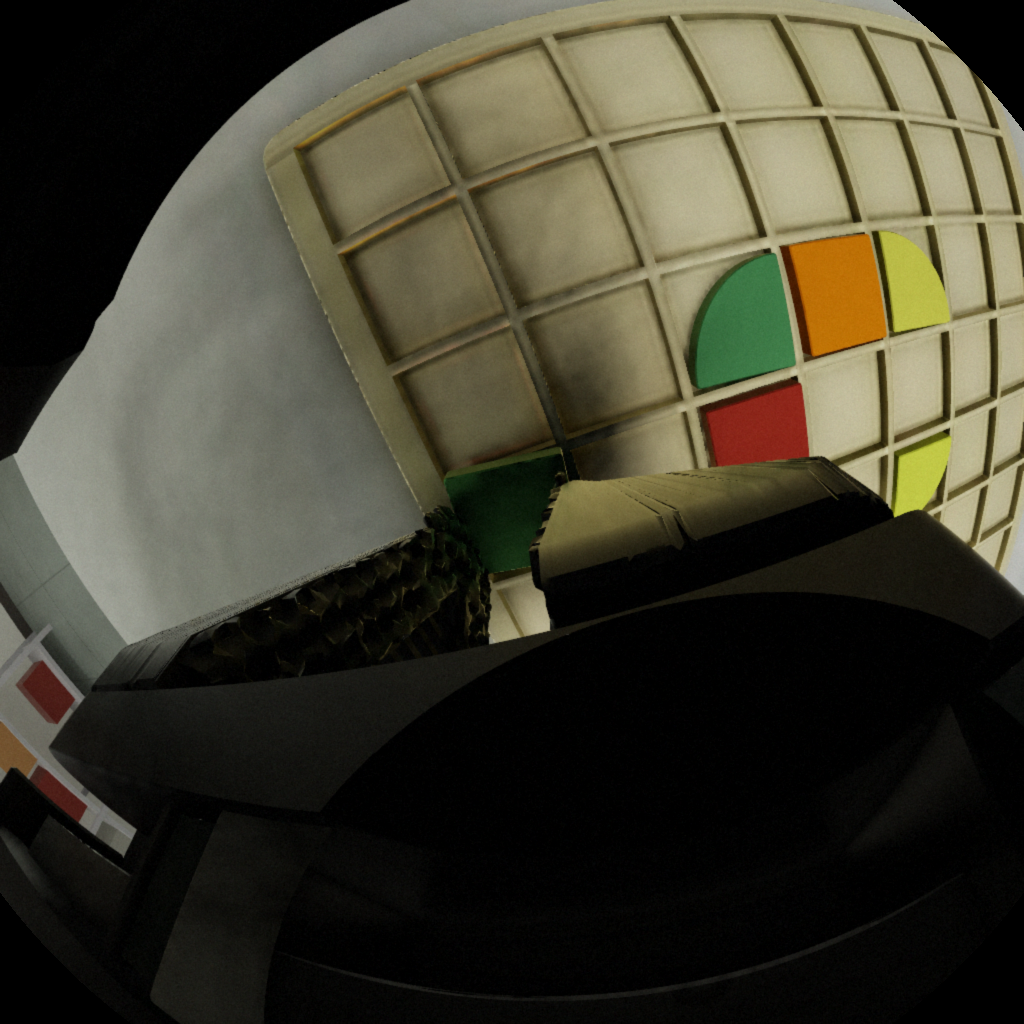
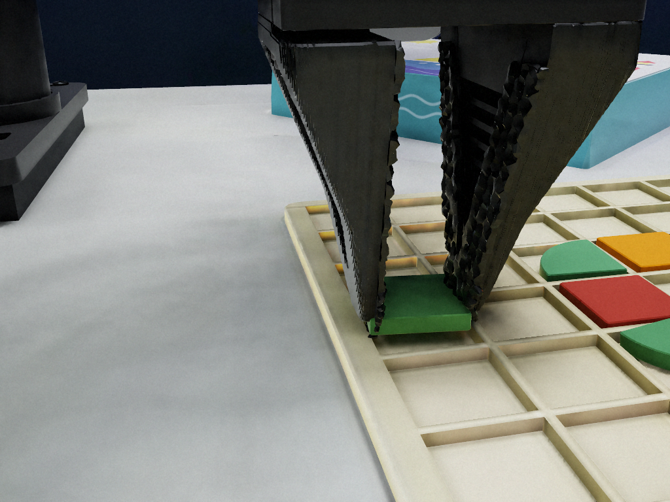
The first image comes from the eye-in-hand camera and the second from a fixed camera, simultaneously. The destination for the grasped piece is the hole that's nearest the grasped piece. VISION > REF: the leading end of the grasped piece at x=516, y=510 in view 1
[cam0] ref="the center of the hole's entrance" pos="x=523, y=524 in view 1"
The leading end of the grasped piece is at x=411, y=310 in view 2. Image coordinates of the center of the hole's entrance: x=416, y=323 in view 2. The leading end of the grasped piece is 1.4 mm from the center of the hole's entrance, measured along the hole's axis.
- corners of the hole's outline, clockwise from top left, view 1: x=446, y=493, x=559, y=453, x=595, y=552, x=492, y=583
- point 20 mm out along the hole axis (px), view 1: x=521, y=573
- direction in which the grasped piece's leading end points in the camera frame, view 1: [0.05, -0.46, 0.88]
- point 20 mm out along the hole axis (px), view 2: x=419, y=253
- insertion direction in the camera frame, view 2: [0.01, 0.93, 0.38]
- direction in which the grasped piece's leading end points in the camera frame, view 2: [0.02, 0.93, 0.37]
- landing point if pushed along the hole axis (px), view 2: x=411, y=315
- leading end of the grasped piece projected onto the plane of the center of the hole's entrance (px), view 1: x=516, y=507

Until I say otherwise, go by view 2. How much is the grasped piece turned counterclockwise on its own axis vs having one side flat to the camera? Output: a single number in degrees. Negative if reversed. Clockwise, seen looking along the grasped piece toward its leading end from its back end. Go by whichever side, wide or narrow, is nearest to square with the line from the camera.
11

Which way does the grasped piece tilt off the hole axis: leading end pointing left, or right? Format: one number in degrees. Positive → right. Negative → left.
1

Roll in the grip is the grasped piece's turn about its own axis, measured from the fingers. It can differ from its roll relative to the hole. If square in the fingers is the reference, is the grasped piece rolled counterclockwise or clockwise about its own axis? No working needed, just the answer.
clockwise

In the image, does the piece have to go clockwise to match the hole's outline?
No.

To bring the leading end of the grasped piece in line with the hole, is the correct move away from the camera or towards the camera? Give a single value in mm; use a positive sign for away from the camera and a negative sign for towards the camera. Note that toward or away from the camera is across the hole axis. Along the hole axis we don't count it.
-4

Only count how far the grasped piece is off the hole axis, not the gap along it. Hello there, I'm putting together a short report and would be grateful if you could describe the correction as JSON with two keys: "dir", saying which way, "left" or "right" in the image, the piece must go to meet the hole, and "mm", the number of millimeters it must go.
{"dir": "right", "mm": 1}

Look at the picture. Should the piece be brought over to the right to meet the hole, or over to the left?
right
